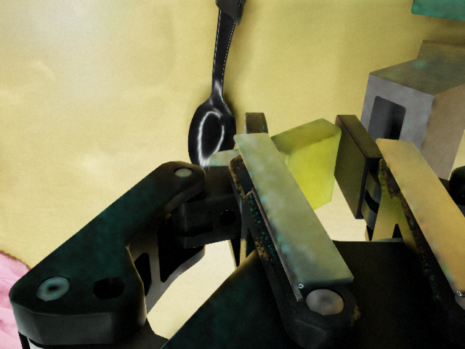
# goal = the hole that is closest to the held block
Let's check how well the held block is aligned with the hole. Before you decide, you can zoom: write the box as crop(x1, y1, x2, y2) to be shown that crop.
crop(280, 80, 440, 240)
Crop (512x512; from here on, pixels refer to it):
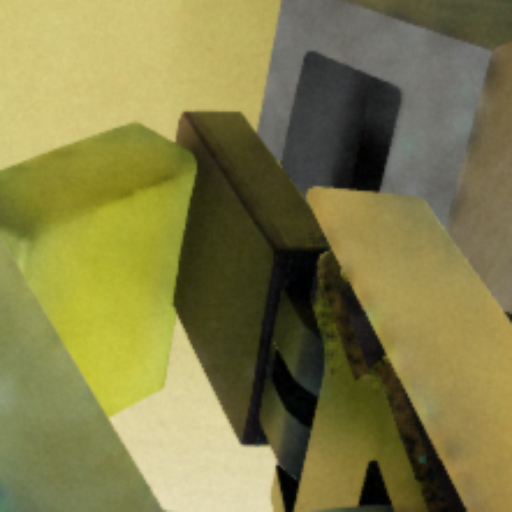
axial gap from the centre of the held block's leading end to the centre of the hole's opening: 24 mm
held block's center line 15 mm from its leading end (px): (63, 298)
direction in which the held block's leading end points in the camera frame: [0.78, -0.34, 0.52]
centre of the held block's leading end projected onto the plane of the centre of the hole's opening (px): (280, 200)
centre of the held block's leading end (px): (152, 255)
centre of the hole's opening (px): (324, 198)

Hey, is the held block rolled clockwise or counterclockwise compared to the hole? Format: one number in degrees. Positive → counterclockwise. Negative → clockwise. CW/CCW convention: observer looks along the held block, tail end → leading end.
-2

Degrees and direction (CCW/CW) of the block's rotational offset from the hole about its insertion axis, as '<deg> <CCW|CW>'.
2 CW

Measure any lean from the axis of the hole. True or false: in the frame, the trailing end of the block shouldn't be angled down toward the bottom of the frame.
True

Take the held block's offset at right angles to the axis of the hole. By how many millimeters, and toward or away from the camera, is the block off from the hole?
6 mm away from the camera.

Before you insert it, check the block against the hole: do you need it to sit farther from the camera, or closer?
Closer
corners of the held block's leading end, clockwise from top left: (133, 115), (213, 155), (170, 387), (100, 342)
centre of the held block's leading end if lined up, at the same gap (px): (195, 255)
